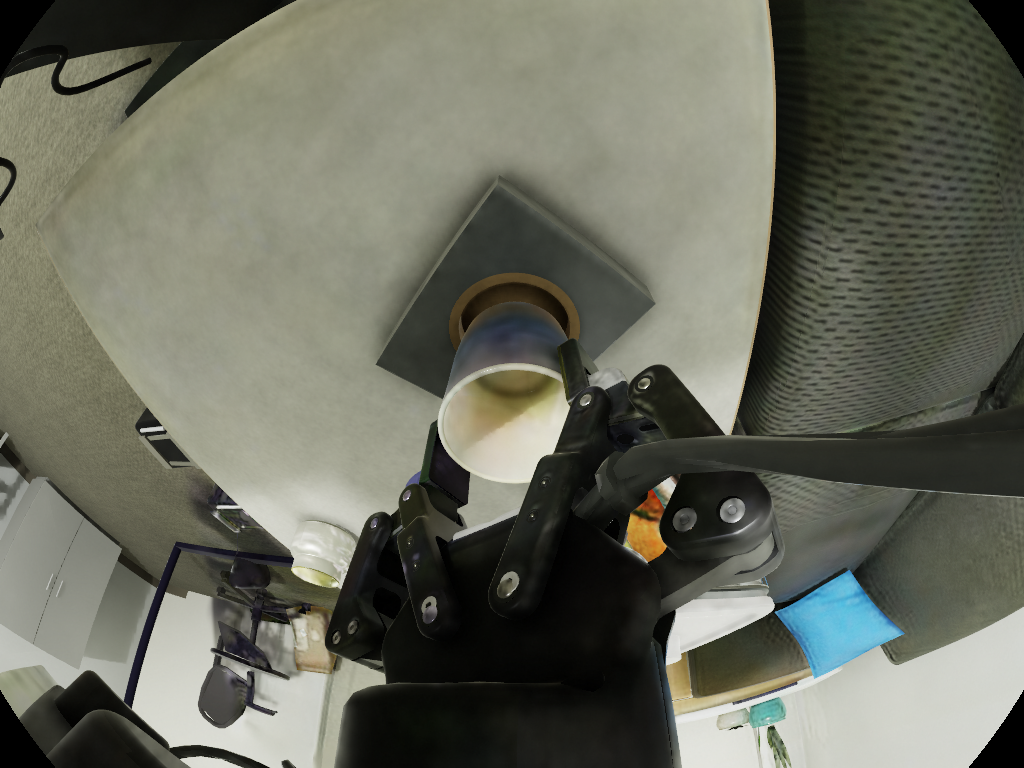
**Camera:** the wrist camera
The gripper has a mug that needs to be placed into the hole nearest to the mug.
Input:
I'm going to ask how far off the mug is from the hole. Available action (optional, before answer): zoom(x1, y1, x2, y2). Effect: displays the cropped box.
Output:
zoom(370, 210, 630, 470)
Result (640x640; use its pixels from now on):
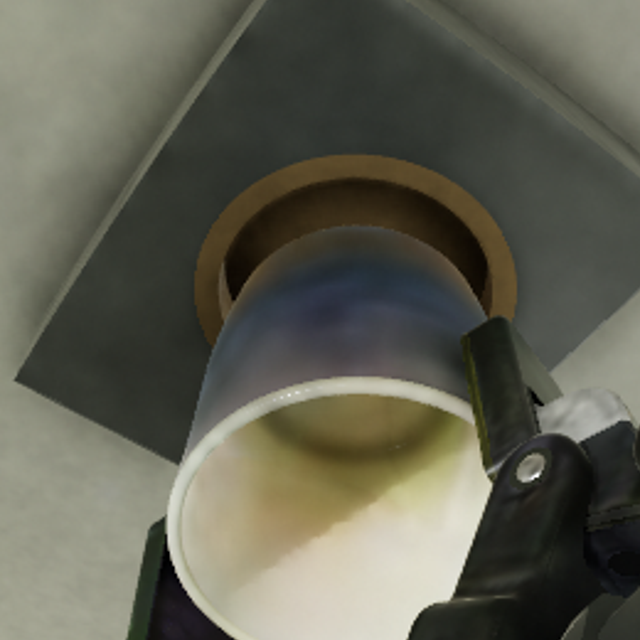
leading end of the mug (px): (356,339)
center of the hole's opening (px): (355,299)
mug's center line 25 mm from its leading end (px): (357,403)
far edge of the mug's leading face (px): (355,442)
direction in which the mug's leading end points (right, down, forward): [0.00, -0.57, 0.82]
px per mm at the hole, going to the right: 4.5
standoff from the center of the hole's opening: 14.4 mm
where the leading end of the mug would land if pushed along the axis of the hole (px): (356,300)
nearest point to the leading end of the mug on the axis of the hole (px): (354,338)
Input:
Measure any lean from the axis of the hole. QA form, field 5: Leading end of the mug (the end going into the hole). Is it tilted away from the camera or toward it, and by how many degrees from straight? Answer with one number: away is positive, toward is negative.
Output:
7°
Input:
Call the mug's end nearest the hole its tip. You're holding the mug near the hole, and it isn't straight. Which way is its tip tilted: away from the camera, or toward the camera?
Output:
away
